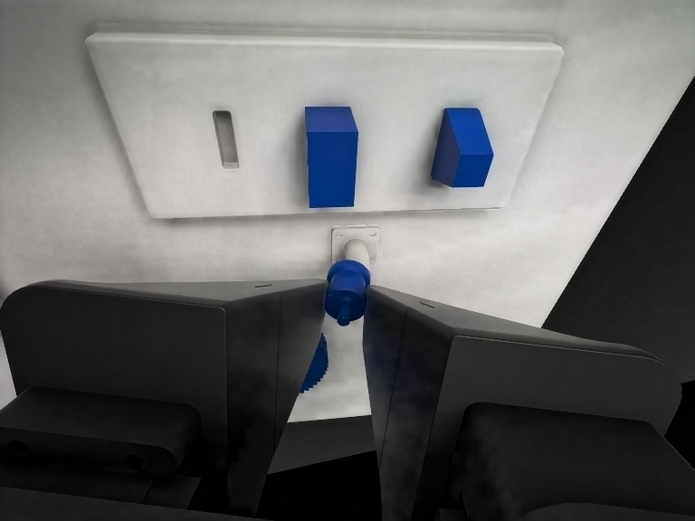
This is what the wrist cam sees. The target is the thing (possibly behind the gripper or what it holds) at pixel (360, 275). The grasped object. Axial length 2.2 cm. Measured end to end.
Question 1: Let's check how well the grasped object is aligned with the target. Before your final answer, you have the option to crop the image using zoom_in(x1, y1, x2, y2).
zoom_in(280, 200, 430, 350)
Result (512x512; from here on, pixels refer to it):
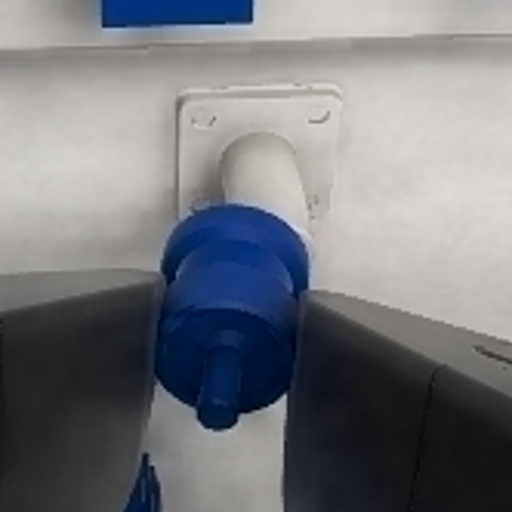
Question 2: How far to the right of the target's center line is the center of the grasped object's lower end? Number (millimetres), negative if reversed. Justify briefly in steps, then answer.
Leading end at (236,262), target at (276,256)
Gap along the axis ≈ 5.0 mm
Pushed straight on, it lands at (230,227)
Its miss has a component of 40.1 px to the left
Scale that way ≈ 9.94 px/mm
Offset = 40.1 / 9.94 = 4.0 mm
Answer: -4.0
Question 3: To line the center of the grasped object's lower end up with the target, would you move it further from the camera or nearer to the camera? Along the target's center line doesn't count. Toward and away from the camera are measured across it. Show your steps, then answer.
Leading end at (236,262), target at (276,256)
Gap along the axis ≈ 5.0 mm
Pushed straight on, it lands at (230,227)
Its miss has a component of 36.9 px nearer to the camera
Scale that way ≈ 7.12 px/mm
Offset = 36.9 / 7.12 = 5.2 mm
Answer: Further
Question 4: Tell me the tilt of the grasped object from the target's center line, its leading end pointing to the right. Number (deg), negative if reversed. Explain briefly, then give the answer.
Leading end at (236,262)
20 mm back along its center line: (218,404)
If it were straight, that would be at (264,427)
The difference has a component of 39.6 px to the left
At about 11.85 px/mm, that's 39.6 / 11.85 = 3.3 mm
Its tail end leans asin(3.3 / 20) = 9° that way, so its leading end points to the right
Answer: 9
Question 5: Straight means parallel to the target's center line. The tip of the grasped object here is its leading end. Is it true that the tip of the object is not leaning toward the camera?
Yes
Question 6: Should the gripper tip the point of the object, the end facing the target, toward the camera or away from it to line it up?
Toward the camera
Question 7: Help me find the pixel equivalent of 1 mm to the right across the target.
9.8
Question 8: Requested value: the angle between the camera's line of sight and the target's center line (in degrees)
45 deg
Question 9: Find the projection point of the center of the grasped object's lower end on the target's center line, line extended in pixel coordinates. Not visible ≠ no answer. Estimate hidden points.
(283,291)
